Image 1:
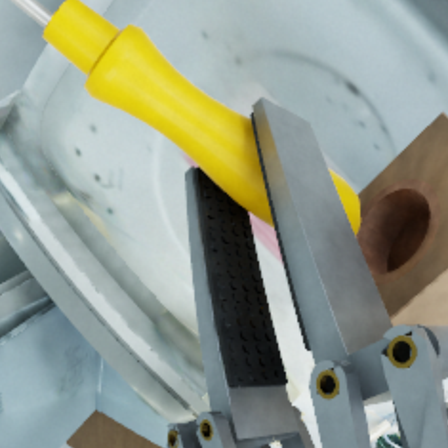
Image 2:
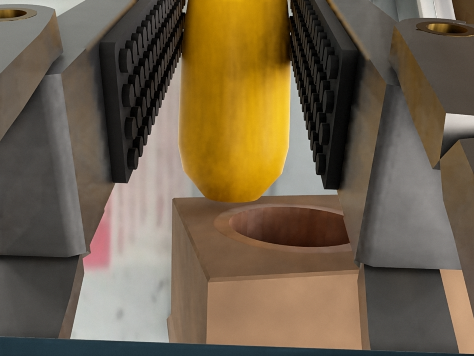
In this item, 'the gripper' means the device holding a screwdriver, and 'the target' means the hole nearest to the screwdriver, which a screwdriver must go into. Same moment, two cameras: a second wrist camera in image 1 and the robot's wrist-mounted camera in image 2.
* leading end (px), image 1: (346, 229)
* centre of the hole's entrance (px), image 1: (390, 230)
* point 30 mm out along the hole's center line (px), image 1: (330, 187)
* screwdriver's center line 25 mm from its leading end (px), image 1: (296, 195)
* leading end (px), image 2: (232, 196)
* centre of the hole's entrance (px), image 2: (296, 224)
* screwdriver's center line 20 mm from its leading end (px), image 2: (233, 120)
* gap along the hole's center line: 4.2 mm
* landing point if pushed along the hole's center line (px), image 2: (231, 212)
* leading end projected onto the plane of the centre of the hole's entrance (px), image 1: (354, 234)

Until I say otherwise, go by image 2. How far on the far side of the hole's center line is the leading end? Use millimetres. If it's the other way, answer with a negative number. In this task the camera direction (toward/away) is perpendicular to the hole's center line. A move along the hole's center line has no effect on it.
7.8

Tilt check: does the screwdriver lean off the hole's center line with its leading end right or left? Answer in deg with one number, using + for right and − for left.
1.0

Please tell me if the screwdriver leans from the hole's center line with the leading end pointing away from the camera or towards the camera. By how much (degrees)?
towards, 1.7°

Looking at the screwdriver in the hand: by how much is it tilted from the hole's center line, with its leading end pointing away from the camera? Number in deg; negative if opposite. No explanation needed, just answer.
-1.7

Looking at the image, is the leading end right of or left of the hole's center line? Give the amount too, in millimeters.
left, 16.6 mm

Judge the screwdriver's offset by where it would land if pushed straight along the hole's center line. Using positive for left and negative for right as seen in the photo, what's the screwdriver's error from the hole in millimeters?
+16.6 mm
